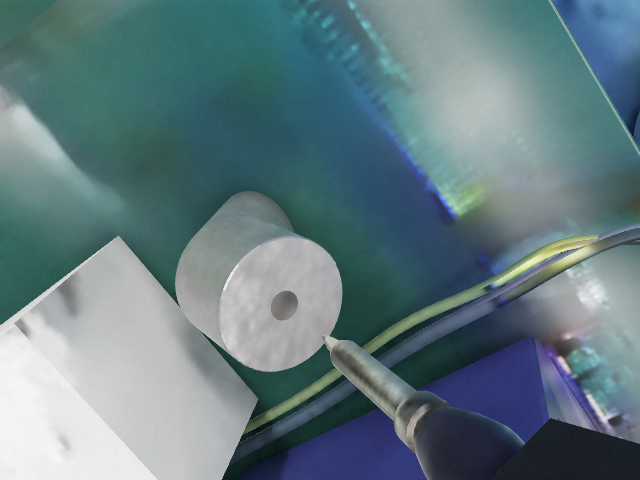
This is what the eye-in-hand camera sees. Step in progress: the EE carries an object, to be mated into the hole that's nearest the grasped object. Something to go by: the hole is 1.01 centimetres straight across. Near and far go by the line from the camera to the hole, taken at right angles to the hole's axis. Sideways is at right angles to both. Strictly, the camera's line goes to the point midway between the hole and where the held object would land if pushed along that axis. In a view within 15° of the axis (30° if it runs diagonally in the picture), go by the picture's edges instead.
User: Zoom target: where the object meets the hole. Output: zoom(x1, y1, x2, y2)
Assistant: zoom(200, 220, 390, 410)
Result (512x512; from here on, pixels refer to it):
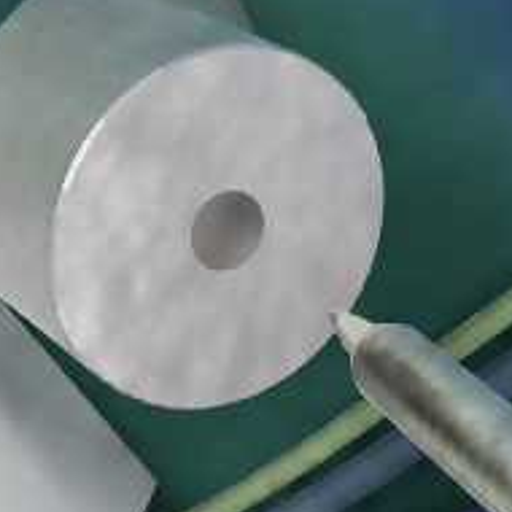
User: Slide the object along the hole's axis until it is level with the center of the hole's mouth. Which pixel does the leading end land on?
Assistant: (216, 242)
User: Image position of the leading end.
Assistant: (330, 312)
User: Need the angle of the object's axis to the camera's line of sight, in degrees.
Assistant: 28 deg
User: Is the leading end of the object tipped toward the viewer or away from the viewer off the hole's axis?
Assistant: away
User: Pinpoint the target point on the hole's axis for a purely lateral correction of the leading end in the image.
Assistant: (342, 299)
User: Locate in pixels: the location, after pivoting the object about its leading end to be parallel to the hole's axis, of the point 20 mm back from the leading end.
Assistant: (436, 377)
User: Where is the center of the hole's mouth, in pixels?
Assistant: (227, 230)
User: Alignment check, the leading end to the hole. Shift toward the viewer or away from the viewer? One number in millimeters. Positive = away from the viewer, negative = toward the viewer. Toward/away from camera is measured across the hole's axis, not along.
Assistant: 1
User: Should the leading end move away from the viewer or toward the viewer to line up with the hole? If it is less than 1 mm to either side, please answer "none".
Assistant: none
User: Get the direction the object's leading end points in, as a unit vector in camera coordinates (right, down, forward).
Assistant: [-0.36, -0.18, 0.92]
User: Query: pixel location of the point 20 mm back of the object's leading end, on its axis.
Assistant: (402, 373)
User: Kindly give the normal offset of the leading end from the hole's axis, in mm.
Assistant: 2 mm
